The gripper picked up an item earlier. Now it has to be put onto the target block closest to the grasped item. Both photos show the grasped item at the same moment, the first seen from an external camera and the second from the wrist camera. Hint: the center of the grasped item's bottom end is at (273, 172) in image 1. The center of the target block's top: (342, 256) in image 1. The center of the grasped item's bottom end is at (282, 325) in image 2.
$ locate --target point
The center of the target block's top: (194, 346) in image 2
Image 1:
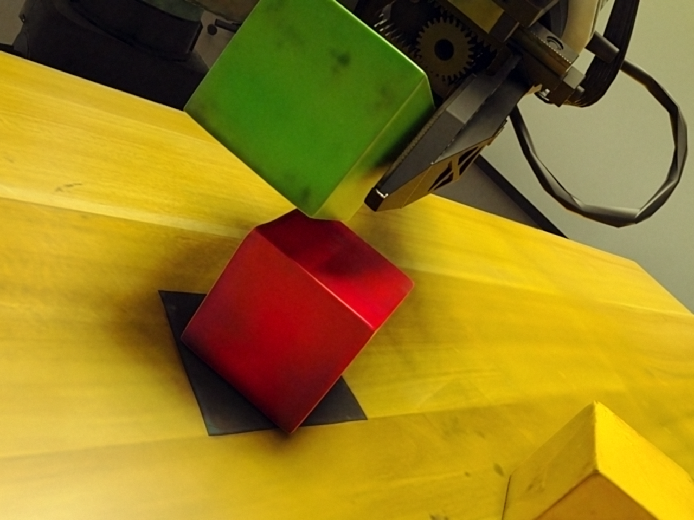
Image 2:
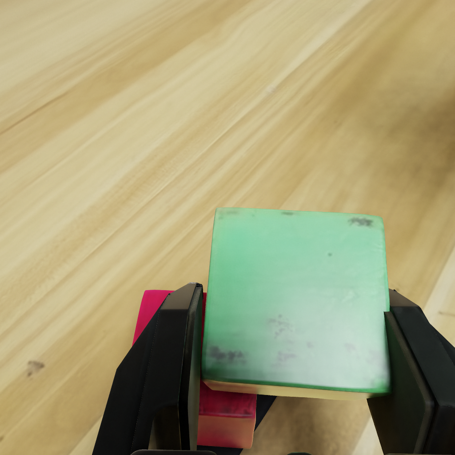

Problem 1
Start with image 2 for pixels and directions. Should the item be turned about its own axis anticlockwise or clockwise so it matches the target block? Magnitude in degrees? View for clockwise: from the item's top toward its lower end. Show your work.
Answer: Across its lower end, its midline runs from (216, 320) to (349, 329)
Matched to the target block, that would run from (216, 321) to (349, 328)
So it's rolled about 1° clockwise
Answer: Anticlockwise, 1°
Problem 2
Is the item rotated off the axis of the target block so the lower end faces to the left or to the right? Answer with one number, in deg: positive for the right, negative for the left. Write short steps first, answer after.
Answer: Lower end at (282, 325)
30 mm back along its center line: (293, 300)
If it were straight, that would be at (294, 270)
The difference has a component of 1.6 px to the left
At about 4.17 px/mm, that's 1.6 / 4.17 = 0.4 mm
Its top leans asin(0.4 / 30) = 1° that way, so its lower end points to the right
Answer: 1
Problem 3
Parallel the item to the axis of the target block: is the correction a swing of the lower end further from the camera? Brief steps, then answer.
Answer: Lower end at (282, 325)
30 mm back along its center line: (293, 300)
If it were straight, that would be at (294, 270)
The difference has a component of 28.1 px nearer to the camera
At about 3.59 px/mm, that's 28.1 / 3.59 = 7.8 mm
Its top leans asin(7.8 / 30) = 15° that way, so its lower end points further from the camera
Answer: No
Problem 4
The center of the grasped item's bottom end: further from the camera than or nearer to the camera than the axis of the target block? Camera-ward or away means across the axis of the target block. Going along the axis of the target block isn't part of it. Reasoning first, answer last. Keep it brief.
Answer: Image 2: lower end at (282, 325), target block at (194, 346)
Image 1: lower end at (273, 172), target block at (342, 256)
Let g be the gap along the axis, d the offset away from image 2's camera, and s the offset to the right in image 2
s ≈ 26.4 mm
In image 2 it looks 1.7 mm out along the axis: 0.4 g + 0.89 d - 0.21 s = 1.7
In image 1 it looks 6.7 mm out along the axis: 0.91 g - 0.42 d + 0.06 s = 6.7
Solving: g = 7.8 mm, d = 4.6 mm
Answer: Further
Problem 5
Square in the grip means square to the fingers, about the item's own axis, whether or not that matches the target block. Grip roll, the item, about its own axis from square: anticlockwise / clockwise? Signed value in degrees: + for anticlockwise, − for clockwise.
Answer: -3
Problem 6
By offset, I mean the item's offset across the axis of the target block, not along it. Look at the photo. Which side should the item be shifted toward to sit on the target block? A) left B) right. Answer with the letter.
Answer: A
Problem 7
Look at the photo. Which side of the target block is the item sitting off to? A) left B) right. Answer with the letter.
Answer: B
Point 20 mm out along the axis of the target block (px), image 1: (385, 197)
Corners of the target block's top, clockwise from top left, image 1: (249, 224), (316, 197), (418, 281), (377, 332)
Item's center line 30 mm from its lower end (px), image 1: (346, 76)
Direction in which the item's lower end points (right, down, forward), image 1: [-0.62, 0.76, 0.17]
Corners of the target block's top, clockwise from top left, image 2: (142, 287), (259, 294), (256, 418), (117, 408)
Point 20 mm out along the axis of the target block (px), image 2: (189, 316)
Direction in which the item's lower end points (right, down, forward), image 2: [0.03, 0.40, 0.92]
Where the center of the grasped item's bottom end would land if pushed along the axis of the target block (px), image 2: (280, 336)
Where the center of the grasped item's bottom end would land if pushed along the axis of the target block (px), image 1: (258, 196)
